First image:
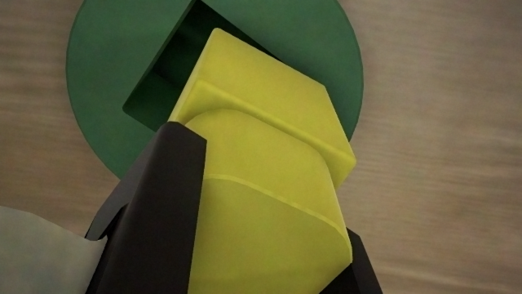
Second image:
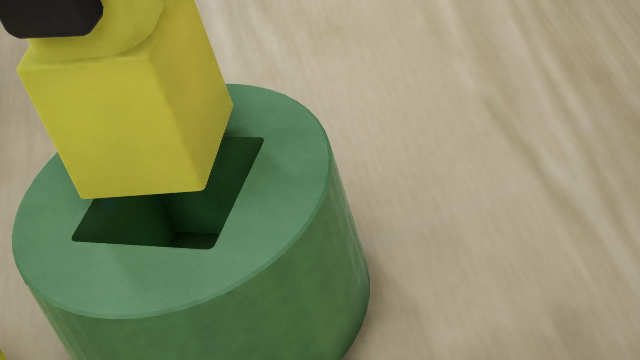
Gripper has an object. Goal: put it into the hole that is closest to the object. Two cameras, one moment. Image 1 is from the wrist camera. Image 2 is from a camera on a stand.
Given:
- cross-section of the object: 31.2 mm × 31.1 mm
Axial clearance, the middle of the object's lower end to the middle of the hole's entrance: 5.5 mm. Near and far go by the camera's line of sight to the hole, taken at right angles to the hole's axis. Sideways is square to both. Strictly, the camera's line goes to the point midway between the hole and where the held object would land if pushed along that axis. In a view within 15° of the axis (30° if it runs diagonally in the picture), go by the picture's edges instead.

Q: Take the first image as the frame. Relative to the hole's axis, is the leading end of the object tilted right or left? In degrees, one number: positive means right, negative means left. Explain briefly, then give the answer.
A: Leading end at (242, 109)
50 mm back along its center line: (236, 236)
If it were straight, that would be at (227, 235)
The difference has a component of 9.0 px right
At about 6.49 px/mm, that's 9.0 / 6.49 = 1.4 mm
Its tail end leans asin(1.4 / 50) = 2° that way, so its leading end points left
=> -2
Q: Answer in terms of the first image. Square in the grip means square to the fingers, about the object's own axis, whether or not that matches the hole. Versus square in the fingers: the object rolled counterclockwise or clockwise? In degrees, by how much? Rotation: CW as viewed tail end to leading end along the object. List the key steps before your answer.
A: Across its leading end, its midline runs from (186, 81) to (295, 136)
Square in the fingers, that would run from (191, 74) to (290, 142)
So it's rolled about 8° counterclockwise
=> counterclockwise, 8°
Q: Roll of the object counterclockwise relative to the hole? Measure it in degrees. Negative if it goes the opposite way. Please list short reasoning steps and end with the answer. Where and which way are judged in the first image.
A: Across its leading end, its midline runs from (186, 81) to (295, 136)
Matched to the hole, that would run from (191, 74) to (290, 142)
So it's rolled about 8° counterclockwise
=> 8
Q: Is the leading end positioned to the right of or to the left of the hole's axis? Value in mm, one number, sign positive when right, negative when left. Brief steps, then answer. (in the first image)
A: Leading end at (242, 109), hole at (215, 97)
Gap along the axis ≈ 5.5 mm
Pushed straight in, it lands at (243, 101)
Its miss has a component of 29.0 px right
Scale that way ≈ 3.78 px/mm
Offset = 29.0 / 3.78 = 7.7 mm
=> 7.7
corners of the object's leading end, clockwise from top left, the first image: (215, 25), (327, 86), (265, 180), (161, 131)
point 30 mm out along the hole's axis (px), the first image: (199, 150)
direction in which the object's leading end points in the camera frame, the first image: [-0.02, -0.46, 0.89]
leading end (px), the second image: (158, 151)
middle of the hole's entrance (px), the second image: (169, 188)
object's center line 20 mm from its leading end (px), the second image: (130, 84)
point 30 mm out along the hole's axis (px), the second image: (126, 90)
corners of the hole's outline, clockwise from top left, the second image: (131, 134), (265, 137), (212, 250), (69, 241)
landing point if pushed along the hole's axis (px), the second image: (166, 168)
